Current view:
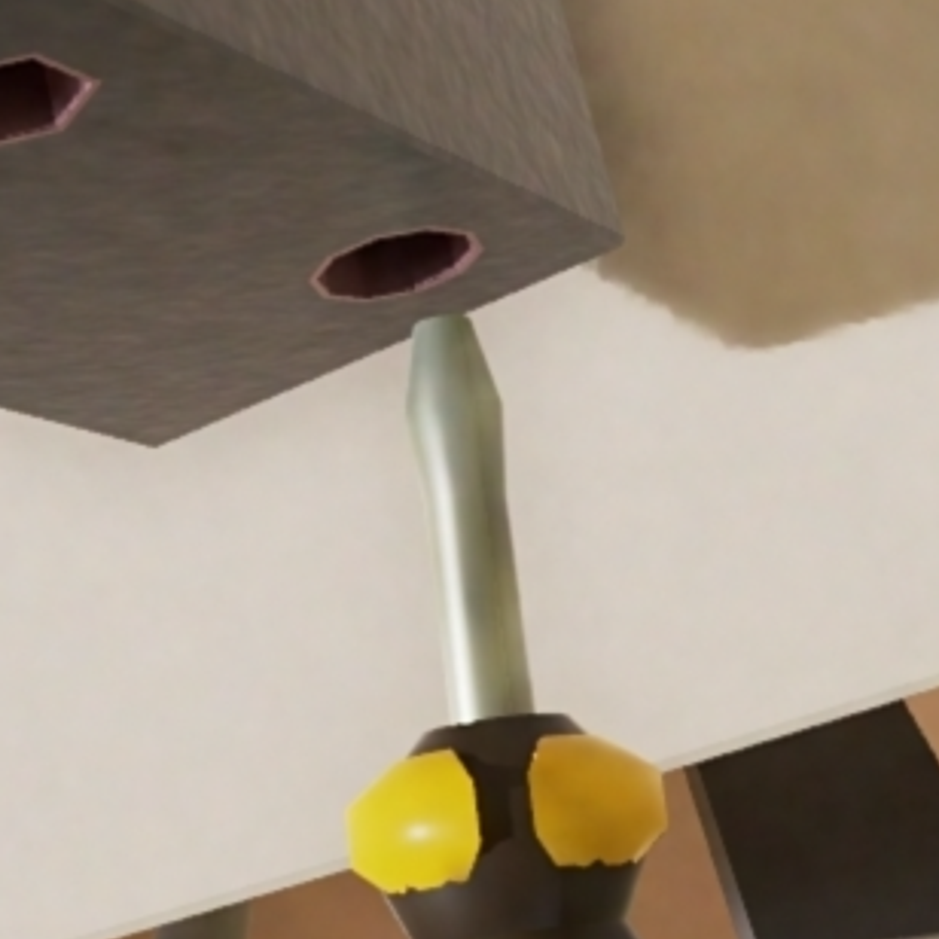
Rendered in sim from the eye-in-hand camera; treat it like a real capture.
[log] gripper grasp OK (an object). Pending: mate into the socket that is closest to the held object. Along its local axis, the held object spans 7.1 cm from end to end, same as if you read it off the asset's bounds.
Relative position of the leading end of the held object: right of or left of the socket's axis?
Right
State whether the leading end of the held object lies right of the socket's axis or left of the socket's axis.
Right
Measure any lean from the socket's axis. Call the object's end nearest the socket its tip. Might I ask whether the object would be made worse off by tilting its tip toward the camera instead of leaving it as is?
Yes
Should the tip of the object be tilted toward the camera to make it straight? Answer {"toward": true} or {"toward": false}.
{"toward": false}
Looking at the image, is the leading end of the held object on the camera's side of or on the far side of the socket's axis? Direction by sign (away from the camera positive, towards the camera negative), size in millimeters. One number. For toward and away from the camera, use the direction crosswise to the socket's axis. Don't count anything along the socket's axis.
+0.3
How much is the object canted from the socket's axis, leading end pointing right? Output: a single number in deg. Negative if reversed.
+6.1
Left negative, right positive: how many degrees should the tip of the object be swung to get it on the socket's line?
-6.1°
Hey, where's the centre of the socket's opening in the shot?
(396, 265)
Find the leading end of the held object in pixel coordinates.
(442, 322)
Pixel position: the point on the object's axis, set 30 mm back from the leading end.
(516, 874)
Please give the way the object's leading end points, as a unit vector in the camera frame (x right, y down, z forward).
[-0.13, -0.97, 0.22]
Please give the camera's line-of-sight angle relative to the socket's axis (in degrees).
68.8°
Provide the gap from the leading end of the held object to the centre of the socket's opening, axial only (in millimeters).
3.8 mm
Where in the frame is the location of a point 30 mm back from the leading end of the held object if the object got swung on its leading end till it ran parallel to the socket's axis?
(575, 857)
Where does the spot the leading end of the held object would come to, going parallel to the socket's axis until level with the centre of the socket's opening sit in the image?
(426, 259)
